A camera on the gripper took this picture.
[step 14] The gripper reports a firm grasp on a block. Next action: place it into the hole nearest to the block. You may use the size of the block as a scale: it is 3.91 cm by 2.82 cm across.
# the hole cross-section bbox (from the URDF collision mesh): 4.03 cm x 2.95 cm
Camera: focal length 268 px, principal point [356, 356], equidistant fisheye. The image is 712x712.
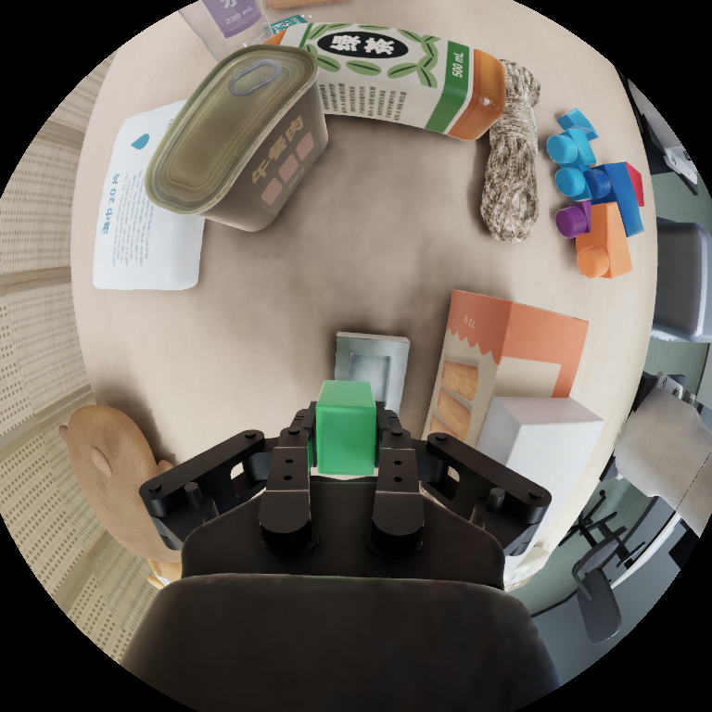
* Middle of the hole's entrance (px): [369, 381]
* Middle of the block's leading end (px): [347, 410]
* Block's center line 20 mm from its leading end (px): [346, 425]
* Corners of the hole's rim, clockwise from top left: [350, 352], [393, 355], [385, 407], [346, 405]
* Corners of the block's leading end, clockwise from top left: [323, 379], [371, 380], [368, 438], [324, 437]
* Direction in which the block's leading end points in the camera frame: [-0.02, -0.21, 0.98]
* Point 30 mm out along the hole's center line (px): [371, 400]
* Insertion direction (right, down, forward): [-0.01, -0.30, 0.95]
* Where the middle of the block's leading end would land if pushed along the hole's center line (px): [348, 389]
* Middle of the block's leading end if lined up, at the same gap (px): [371, 401]
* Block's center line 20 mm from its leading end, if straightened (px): [346, 428]
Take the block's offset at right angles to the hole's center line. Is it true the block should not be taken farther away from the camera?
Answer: Yes
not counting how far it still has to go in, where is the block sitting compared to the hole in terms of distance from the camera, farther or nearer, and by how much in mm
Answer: farther, 6 mm
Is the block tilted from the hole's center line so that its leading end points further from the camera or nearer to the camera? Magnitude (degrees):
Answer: 5° further
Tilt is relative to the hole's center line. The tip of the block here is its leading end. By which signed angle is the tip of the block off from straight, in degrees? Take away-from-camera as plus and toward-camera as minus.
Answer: +5°
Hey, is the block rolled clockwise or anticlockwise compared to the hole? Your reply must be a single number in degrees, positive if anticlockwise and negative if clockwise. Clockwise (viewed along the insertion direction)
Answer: +3
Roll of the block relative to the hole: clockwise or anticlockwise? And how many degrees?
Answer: 3° anticlockwise
